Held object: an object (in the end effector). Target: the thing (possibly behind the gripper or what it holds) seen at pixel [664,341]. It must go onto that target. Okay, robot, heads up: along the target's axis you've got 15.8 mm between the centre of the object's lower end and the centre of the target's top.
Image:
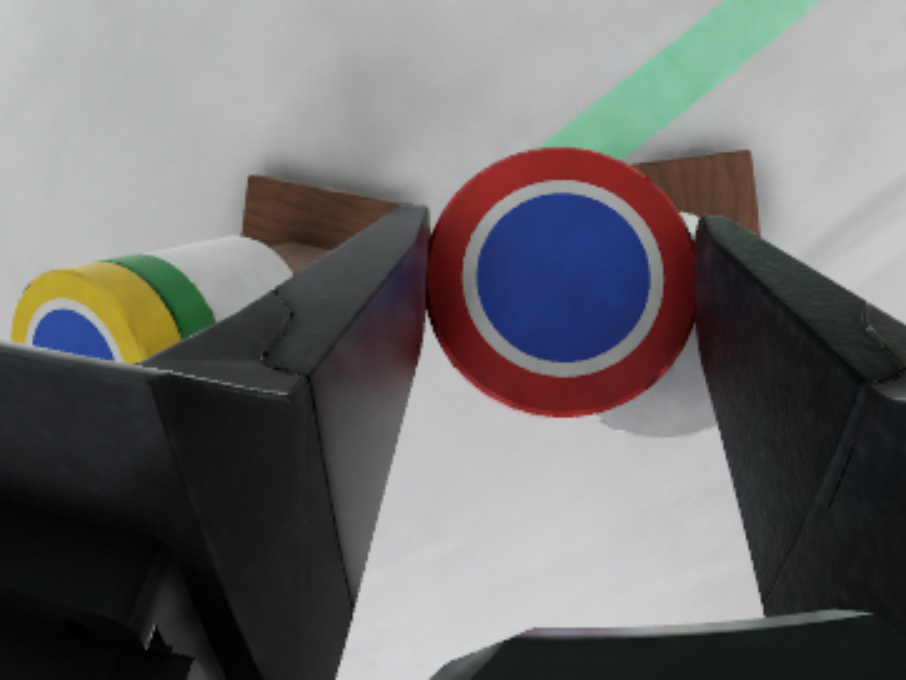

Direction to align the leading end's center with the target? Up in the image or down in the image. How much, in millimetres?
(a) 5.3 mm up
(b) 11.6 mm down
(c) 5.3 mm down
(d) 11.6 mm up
b
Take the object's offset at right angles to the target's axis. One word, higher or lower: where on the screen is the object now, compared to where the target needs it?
higher
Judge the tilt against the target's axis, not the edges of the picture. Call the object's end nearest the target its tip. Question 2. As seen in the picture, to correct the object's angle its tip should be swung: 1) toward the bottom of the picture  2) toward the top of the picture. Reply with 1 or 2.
2
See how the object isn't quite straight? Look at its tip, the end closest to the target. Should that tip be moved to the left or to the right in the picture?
Right
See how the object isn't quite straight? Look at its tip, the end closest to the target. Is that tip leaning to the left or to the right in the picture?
Left
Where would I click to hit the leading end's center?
[557, 293]
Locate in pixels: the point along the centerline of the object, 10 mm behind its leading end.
[562, 280]
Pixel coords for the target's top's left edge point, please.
[553, 337]
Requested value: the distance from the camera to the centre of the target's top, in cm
13.8 cm
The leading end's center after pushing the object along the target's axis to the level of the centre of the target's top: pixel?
[568, 276]
